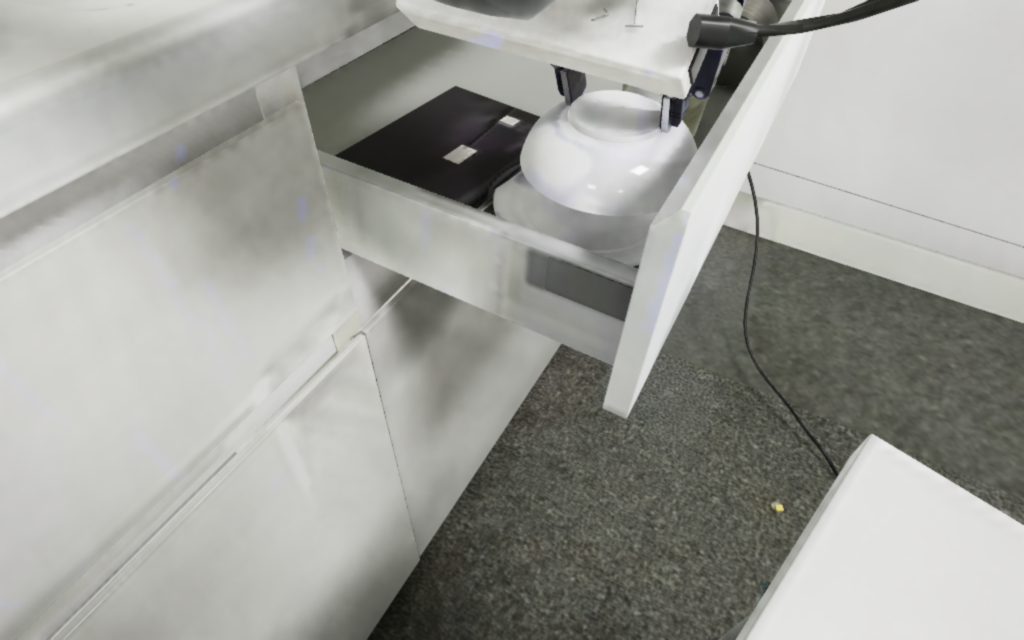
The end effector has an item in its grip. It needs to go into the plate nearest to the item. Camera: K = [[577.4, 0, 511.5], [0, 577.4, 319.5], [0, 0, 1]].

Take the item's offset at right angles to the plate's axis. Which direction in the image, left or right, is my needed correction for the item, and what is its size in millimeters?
Left, 9 mm
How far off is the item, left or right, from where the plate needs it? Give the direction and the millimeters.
9 mm right
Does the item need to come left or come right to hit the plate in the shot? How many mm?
Left, 9 mm
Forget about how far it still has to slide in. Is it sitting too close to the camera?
Yes
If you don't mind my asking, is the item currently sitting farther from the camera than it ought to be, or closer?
closer
